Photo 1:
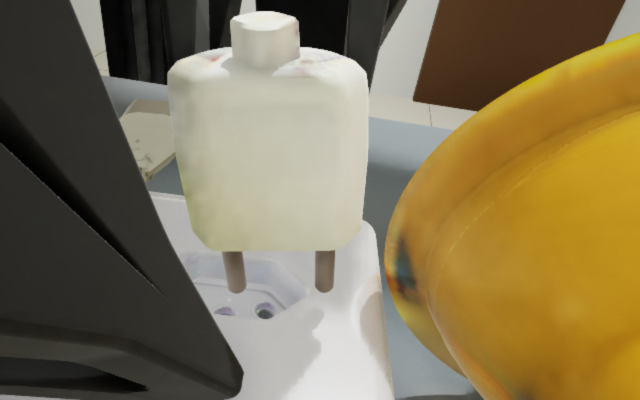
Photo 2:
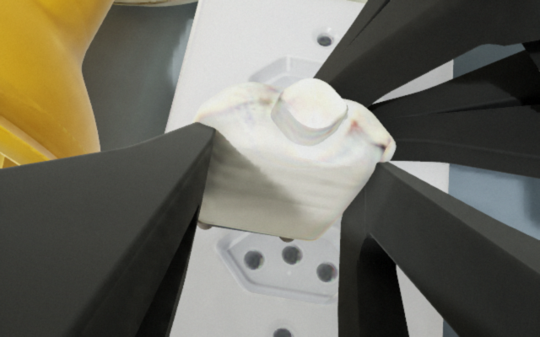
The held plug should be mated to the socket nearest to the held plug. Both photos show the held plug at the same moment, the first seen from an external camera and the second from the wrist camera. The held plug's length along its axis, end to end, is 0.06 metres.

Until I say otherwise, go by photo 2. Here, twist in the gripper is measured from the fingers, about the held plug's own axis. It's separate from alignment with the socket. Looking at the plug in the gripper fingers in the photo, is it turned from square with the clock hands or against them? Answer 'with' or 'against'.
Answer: against
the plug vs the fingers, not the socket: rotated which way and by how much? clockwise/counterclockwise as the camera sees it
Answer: counterclockwise, 3.0°
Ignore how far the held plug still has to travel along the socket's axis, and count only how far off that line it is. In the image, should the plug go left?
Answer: No
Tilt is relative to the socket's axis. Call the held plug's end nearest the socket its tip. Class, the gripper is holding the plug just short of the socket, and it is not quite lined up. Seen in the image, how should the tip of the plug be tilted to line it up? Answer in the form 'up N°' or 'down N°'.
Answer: up 2.7°
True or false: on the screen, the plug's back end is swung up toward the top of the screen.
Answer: True
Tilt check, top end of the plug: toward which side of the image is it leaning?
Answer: Right
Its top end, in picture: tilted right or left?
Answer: right
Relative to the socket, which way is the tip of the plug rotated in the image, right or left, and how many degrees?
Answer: Left, 7.6 degrees
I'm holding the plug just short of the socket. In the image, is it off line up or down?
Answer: up
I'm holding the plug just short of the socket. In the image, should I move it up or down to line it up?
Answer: down
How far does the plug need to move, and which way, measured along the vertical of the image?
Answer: 6 mm toward the bottom
